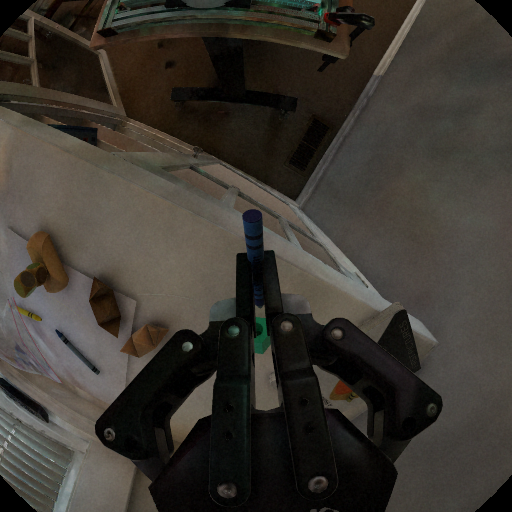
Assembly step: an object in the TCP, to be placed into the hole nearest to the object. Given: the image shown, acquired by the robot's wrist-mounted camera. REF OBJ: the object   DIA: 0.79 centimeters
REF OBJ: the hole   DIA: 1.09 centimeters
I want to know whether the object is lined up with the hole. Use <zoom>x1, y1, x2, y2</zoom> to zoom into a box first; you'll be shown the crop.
<zoom>220, 260, 320, 360</zoom>
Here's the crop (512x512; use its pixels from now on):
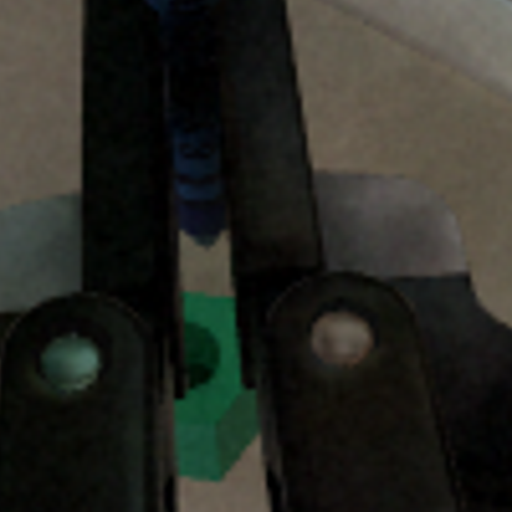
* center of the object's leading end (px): (206,240)
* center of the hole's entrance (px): (184,355)
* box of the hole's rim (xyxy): [148, 321, 220, 389]
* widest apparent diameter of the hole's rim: 72 px
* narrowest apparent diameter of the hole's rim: 67 px
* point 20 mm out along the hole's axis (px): (178,312)
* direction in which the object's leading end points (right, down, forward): [0.05, 0.60, 0.80]
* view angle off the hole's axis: 17°
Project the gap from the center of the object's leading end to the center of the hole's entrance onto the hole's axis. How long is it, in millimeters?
Can't tell exactly at this size: probably 9 to 29 mm. A closer look would help.
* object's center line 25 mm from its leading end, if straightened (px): (200,159)
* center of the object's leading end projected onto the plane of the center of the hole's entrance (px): (210,301)
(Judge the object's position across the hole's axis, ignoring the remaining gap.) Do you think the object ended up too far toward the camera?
No
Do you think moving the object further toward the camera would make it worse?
No
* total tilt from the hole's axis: 2°
